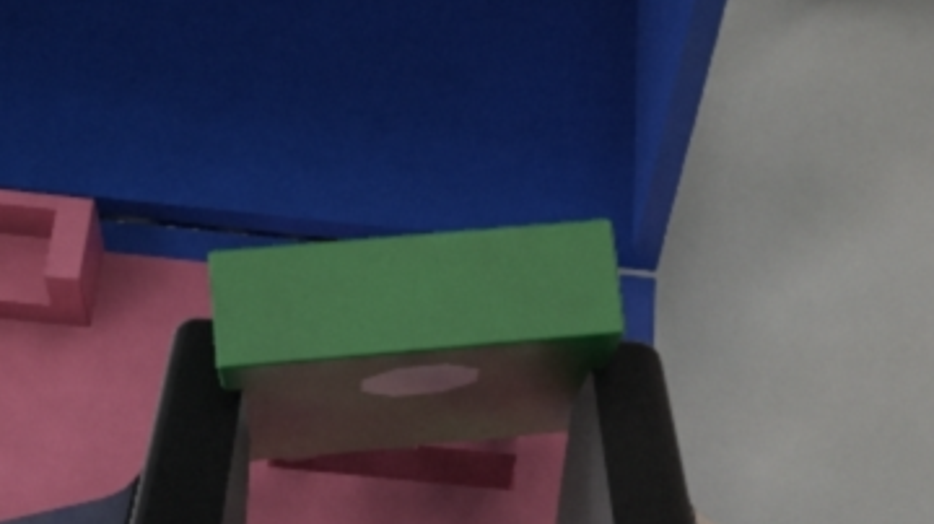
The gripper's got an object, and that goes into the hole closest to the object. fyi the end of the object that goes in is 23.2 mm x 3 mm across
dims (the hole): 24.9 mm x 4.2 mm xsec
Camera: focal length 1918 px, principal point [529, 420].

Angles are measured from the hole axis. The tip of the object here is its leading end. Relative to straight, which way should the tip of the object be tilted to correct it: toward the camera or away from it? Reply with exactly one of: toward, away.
toward

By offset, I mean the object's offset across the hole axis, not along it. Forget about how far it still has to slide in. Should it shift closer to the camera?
Yes

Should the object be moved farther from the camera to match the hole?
No

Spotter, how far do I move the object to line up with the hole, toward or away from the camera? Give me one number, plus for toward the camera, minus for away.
+1.6 mm

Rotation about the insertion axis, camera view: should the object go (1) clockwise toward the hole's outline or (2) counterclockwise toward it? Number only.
1

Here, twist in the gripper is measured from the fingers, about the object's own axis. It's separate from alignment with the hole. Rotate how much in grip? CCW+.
-9.3°

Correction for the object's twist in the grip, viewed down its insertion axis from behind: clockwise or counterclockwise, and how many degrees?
Clockwise 9.3°
